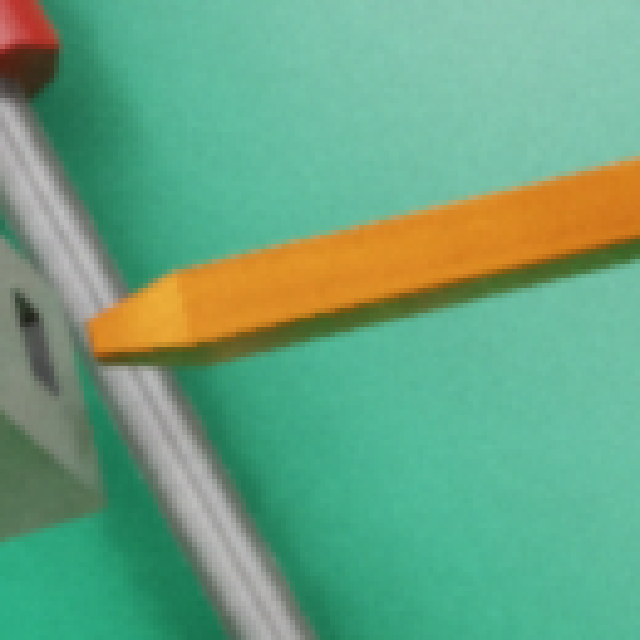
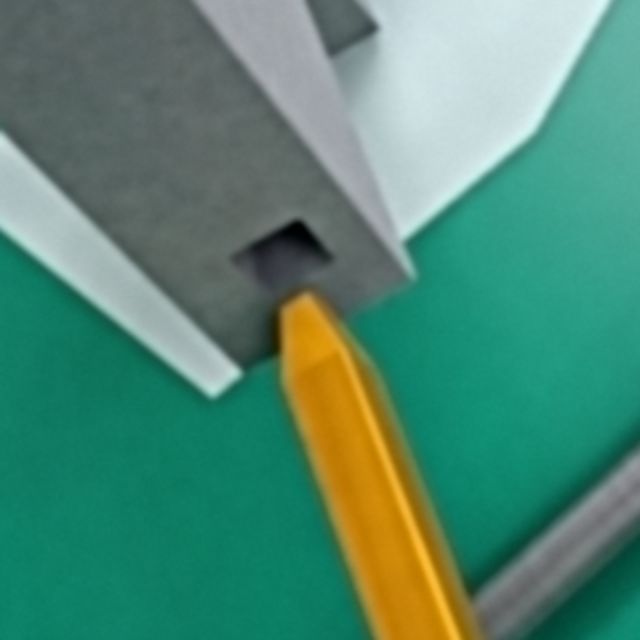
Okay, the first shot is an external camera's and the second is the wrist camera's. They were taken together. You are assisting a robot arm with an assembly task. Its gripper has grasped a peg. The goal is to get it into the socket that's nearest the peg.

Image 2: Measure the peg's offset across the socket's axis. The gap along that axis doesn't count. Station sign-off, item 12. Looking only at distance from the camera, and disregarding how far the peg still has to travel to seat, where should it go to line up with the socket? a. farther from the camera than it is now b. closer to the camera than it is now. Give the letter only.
b

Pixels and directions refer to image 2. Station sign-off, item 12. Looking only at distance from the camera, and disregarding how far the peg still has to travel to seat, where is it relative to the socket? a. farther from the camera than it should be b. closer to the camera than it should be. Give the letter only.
a

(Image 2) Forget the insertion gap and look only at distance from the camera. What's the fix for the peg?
Move it toward the camera.

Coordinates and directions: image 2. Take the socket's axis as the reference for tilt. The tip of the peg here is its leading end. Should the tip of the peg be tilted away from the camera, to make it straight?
Yes

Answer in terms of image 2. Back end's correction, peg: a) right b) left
b

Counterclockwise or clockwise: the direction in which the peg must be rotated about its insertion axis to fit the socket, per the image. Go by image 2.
clockwise

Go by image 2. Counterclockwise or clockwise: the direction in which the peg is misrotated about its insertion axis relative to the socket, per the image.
counterclockwise
